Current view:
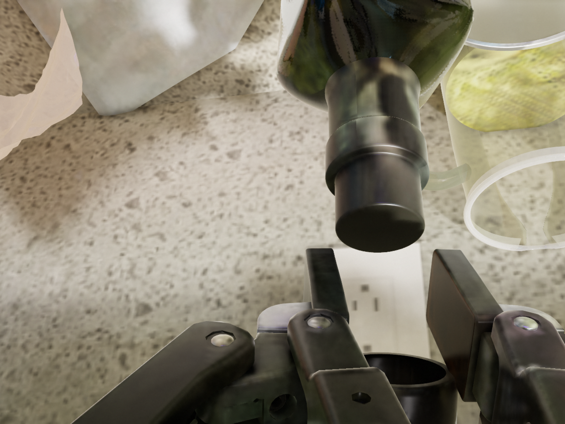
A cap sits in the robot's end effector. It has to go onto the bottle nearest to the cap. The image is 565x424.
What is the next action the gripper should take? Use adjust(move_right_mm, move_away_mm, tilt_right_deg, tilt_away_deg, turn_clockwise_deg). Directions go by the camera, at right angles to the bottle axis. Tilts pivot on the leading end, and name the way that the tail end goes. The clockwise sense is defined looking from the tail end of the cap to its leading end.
adjust(-1.1, 3.7, 5, -38, 0)
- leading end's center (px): (392, 368)
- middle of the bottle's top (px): (379, 230)
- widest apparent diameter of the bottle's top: 90 px
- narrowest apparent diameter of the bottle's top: 49 px
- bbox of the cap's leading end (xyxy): [328, 351, 457, 388]
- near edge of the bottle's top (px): (378, 204)
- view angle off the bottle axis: 56.6°
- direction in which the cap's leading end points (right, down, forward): [0.02, -1.00, -0.05]
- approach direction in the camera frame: [0.04, -0.82, 0.57]
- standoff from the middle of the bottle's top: 41.3 mm
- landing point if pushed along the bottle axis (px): (383, 222)
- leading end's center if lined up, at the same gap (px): (387, 374)
